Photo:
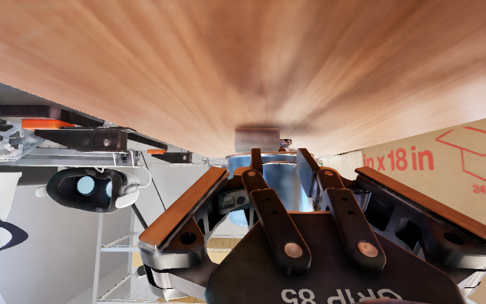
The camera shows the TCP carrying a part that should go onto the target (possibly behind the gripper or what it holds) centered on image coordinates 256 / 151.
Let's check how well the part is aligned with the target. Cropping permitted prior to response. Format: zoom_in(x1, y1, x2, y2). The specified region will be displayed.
zoom_in(190, 110, 330, 250)
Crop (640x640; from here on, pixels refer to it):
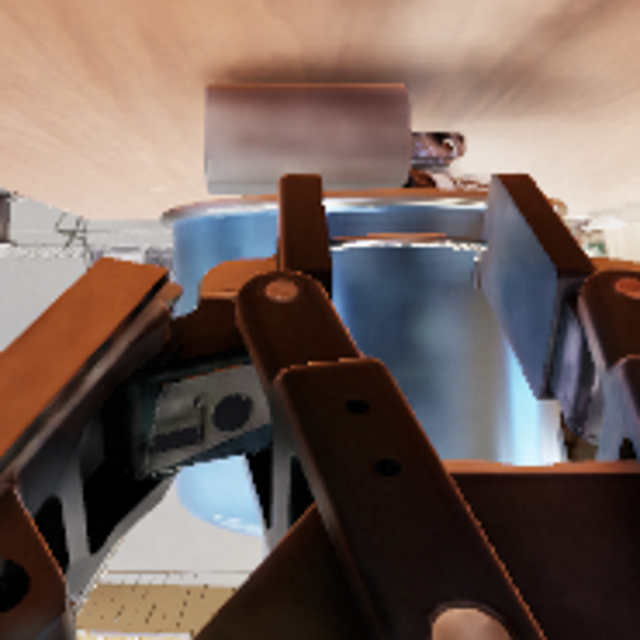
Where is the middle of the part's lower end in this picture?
[358, 212]
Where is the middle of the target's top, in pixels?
[301, 190]
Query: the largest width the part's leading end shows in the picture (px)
408 px
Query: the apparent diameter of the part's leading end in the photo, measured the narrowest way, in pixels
39 px
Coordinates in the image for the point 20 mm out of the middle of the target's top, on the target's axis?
[302, 273]
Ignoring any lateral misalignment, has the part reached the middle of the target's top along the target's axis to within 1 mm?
no
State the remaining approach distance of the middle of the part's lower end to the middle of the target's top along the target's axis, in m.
0.0052 m
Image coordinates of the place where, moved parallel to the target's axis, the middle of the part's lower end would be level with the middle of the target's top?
[358, 190]
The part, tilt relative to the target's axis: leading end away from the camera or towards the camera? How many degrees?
0°
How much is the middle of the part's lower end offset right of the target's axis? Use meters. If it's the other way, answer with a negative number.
0.0137
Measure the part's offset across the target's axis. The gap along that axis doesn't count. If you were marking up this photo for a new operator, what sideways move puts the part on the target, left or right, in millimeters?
Left, 13.7 mm
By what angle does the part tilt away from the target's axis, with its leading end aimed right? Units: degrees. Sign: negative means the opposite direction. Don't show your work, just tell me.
-1
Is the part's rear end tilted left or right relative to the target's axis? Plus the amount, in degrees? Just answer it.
right, 1°
